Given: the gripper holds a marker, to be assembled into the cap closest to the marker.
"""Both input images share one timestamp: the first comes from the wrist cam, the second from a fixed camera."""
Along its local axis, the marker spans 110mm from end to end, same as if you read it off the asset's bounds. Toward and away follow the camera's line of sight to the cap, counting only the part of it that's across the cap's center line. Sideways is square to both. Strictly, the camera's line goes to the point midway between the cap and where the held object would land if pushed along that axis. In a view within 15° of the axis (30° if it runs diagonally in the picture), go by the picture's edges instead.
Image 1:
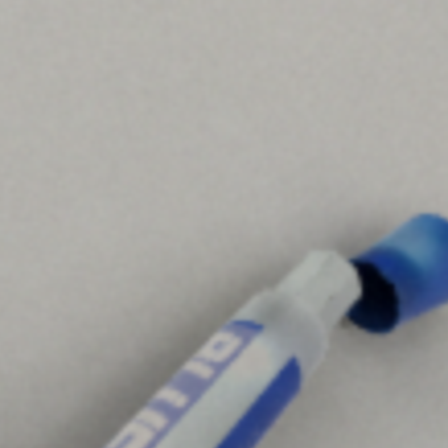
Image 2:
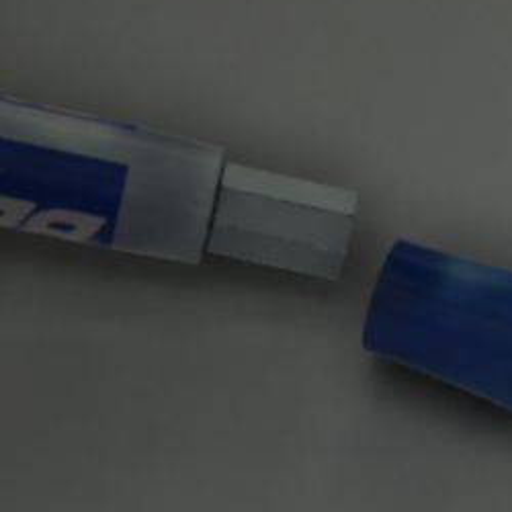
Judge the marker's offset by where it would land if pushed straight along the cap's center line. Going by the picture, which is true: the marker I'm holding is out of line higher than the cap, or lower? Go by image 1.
higher
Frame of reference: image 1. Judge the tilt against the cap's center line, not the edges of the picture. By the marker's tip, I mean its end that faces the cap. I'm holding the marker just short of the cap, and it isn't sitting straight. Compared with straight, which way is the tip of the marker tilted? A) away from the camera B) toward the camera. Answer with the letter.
A
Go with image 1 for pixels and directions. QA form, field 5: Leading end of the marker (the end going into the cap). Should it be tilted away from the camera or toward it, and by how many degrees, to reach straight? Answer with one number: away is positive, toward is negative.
-9°
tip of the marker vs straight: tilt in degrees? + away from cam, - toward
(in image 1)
+9°
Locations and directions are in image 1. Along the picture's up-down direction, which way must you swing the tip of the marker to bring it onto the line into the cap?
Downward
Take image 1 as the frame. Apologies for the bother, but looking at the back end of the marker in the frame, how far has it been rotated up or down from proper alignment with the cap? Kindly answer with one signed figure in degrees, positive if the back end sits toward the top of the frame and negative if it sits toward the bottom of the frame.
-12°
